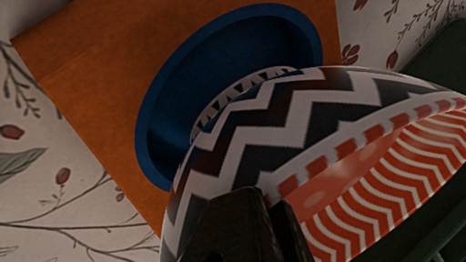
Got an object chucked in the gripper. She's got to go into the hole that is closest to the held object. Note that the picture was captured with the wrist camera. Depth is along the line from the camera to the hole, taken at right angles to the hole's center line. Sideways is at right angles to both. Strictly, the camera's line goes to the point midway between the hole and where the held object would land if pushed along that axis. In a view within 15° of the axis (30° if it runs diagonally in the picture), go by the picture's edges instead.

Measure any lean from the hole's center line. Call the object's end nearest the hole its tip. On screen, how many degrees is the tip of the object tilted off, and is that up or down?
10°, up
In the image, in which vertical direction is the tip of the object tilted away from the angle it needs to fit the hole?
Up
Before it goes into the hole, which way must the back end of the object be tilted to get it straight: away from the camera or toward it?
The back end must be tilted 9° toward the camera.
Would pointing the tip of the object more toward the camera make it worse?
Yes
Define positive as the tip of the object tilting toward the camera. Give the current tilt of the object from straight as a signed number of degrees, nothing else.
9
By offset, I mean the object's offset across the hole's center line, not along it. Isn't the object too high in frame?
Yes
